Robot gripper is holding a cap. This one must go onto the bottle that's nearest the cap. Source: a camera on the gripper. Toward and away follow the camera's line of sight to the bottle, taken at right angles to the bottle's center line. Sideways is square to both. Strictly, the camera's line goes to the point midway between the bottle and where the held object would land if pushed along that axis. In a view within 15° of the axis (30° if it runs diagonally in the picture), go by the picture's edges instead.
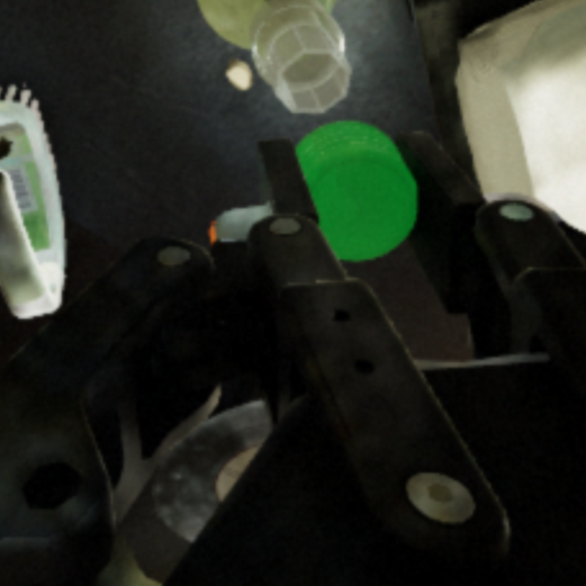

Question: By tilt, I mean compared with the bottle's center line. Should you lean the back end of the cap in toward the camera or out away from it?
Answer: away

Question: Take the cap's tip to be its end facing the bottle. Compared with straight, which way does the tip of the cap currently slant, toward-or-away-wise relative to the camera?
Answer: Away from the camera

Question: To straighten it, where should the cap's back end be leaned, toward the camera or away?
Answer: It should be leaned away from the camera.

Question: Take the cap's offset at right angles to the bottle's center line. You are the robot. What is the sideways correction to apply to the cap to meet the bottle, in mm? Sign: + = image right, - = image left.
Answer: +2.3 mm

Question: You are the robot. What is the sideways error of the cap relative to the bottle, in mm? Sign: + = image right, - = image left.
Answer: -2.3 mm

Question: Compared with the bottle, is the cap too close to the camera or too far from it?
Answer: Too far

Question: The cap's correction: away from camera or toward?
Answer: Toward the camera.

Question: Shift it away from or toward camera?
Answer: Toward
